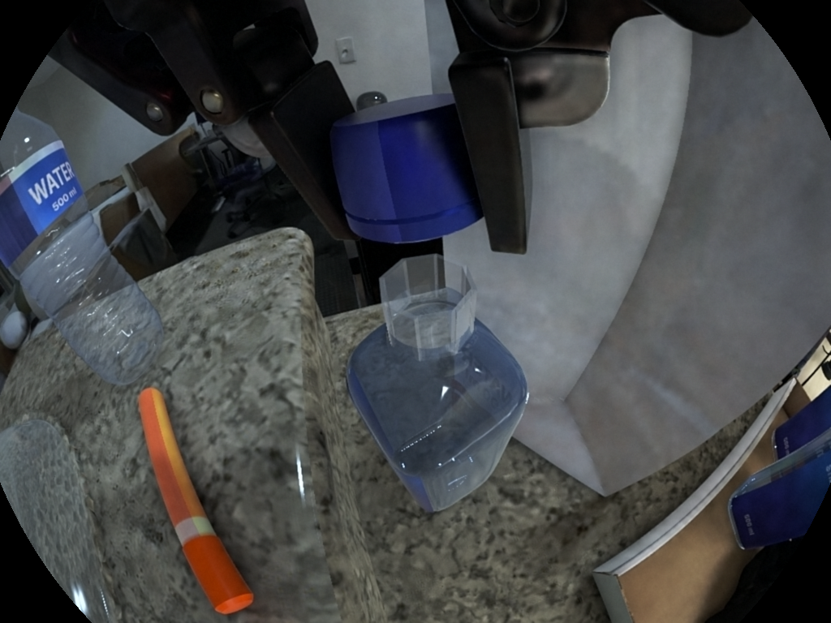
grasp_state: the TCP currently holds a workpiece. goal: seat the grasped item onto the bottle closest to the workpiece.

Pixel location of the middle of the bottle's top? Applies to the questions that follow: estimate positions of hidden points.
(426, 282)

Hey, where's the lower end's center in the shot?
(421, 204)

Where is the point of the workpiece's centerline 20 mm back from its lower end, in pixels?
(401, 113)

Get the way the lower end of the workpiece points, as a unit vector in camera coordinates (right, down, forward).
[0.19, 0.69, 0.70]

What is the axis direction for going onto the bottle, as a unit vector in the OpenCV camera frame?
[0.08, 0.69, 0.72]

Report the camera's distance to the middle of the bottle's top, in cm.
8.1 cm

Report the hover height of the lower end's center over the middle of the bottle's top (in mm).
23 mm

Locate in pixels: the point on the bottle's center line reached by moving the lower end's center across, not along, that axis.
(420, 202)

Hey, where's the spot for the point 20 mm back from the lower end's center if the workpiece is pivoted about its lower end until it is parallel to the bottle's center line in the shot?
(414, 112)

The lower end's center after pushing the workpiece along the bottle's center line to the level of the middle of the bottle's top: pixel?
(427, 285)

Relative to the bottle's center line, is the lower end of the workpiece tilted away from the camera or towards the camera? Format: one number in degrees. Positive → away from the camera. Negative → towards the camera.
-1.0

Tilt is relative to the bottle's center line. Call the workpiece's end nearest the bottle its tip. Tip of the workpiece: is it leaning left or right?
Right.

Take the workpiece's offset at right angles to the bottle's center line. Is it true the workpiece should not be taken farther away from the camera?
No

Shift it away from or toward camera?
Away

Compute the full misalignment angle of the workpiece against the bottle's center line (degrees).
6.8 degrees
